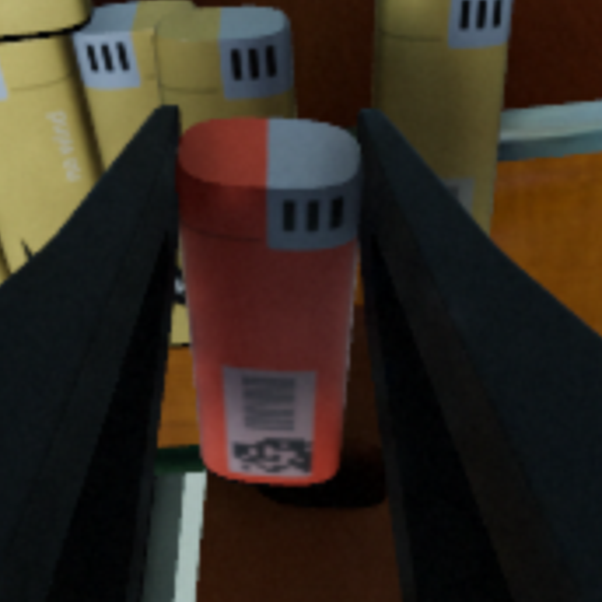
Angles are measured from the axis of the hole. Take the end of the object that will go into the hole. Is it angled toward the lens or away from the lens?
Away from the lens
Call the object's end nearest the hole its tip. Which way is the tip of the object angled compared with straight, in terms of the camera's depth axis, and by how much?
Away from the camera, 10°
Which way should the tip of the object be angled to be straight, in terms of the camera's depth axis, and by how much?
Toward the camera, 10°
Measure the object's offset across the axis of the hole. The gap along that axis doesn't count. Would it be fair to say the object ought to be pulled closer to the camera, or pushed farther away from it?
pushed
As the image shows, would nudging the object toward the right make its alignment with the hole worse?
No
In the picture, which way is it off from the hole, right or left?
left
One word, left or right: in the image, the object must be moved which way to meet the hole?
right
